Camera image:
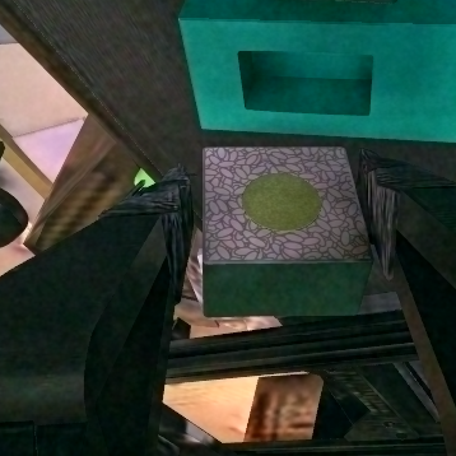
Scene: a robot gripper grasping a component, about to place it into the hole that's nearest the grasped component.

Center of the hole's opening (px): [305, 84]
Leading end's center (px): [271, 174]
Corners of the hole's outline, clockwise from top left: [236, 49], [373, 54], [369, 116], [245, 110]
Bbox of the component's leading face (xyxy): [202, 145, 345, 201]
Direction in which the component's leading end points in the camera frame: [-0.07, -0.69, 0.72]

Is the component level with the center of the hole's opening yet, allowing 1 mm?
No
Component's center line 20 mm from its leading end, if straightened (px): [260, 235]
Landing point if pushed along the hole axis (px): [288, 88]

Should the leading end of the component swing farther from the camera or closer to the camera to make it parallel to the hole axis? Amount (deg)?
5.2 degrees closer

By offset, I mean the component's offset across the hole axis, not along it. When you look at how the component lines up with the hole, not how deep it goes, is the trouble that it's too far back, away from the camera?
Yes

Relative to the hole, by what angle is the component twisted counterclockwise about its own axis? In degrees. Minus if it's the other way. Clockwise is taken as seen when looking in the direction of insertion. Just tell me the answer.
-7.7

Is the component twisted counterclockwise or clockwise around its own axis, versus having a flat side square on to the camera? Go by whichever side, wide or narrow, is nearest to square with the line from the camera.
Clockwise

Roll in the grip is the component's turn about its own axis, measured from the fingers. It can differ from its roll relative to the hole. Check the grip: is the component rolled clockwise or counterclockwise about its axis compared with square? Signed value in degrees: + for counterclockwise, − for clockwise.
-5.3

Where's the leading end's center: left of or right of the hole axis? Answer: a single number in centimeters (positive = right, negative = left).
-0.5

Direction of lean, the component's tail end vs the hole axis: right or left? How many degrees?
12.1 degrees right
